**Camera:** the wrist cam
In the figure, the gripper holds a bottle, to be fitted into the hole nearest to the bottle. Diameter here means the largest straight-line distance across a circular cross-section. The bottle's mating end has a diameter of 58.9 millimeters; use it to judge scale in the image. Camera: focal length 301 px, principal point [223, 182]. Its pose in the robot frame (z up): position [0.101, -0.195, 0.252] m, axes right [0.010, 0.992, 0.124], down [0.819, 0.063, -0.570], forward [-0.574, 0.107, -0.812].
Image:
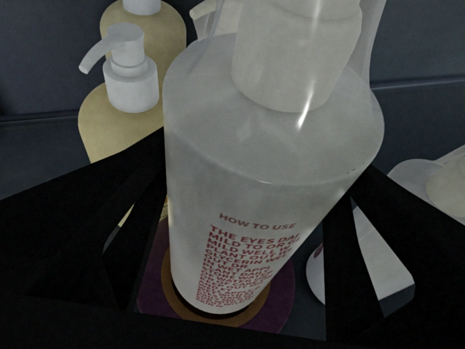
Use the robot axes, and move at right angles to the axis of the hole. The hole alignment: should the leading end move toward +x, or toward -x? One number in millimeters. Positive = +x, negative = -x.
-3.5
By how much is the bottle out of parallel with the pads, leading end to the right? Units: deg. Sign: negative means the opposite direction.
-1
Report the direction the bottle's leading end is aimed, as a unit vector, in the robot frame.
[-0.01, 0.00, -1.00]
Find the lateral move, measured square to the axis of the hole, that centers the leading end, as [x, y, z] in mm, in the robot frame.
[-3.5, 1.0, 0.0]
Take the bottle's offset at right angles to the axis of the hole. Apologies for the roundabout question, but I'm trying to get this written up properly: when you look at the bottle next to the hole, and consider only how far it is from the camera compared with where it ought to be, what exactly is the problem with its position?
It's too close to the camera
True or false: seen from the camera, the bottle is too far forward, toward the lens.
True
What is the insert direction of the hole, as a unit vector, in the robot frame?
[0.00, 0.00, -1.00]
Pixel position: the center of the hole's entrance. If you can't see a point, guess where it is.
[217, 270]
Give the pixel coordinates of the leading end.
[218, 263]
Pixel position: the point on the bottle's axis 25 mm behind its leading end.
[224, 248]
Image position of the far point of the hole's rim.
[229, 230]
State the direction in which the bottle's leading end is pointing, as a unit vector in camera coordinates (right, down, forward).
[-0.13, 0.56, 0.82]
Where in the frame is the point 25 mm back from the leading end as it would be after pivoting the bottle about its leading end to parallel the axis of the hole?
[223, 247]
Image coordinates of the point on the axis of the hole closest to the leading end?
[220, 258]
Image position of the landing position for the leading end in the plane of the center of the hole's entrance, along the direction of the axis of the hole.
[215, 275]
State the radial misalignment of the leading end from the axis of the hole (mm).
3.7 mm
